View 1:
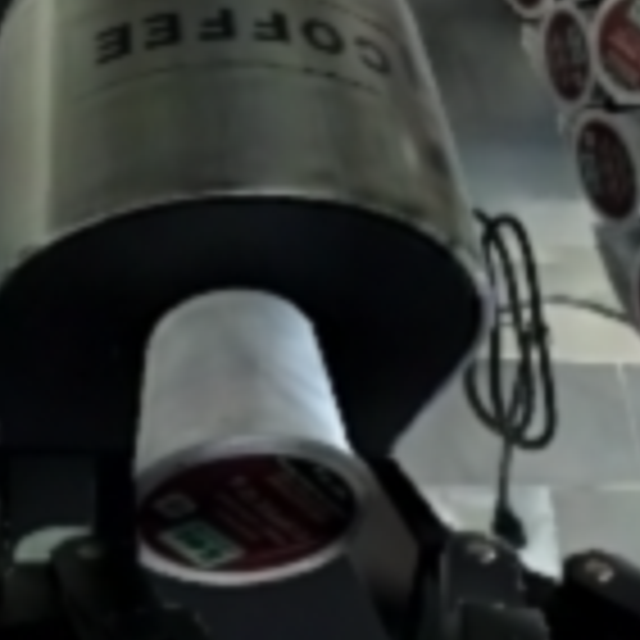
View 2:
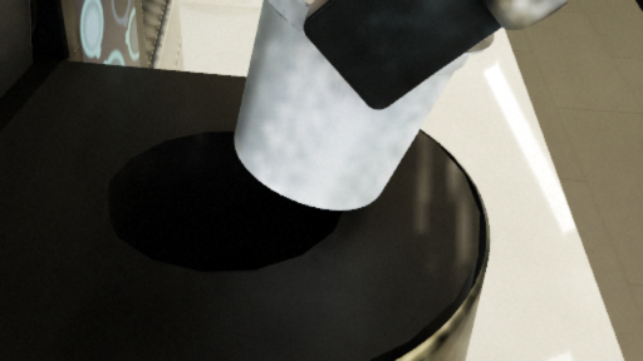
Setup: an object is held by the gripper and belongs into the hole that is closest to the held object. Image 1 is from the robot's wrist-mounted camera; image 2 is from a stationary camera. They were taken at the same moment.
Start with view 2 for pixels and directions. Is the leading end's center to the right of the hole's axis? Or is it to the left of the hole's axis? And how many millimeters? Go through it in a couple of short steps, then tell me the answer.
Leading end at (307, 165), hole at (228, 193)
Gap along the axis ≈ 7.8 mm
Pushed straight in, it lands at (305, 192)
Its miss has a component of 77.8 px right
Scale that way ≈ 4.24 px/mm
Offset = 77.8 / 4.24 = 18.3 mm
So: 18.3 mm right
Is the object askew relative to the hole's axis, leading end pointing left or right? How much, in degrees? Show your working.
Leading end at (307, 165)
20 mm back along its center line: (335, 92)
If it were straight, that would be at (310, 88)
The difference has a component of 25.0 px right
At about 4.59 px/mm, that's 25.0 / 4.59 = 5.4 mm
Its rear end leans asin(5.4 / 20) = 16° that way, so its leading end points left
So: 16 degrees left
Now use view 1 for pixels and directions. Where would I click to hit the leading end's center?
(230, 344)
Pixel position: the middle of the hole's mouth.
(229, 351)
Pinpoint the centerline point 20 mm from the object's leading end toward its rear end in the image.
(237, 415)
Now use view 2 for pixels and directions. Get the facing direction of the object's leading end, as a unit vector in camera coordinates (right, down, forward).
[-0.32, 0.78, 0.54]
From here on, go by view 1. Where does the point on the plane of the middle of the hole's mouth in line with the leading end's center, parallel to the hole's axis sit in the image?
(227, 313)
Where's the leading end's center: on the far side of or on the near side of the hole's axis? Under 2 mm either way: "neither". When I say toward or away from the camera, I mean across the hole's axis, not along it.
near side
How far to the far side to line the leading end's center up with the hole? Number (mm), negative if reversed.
+18.4
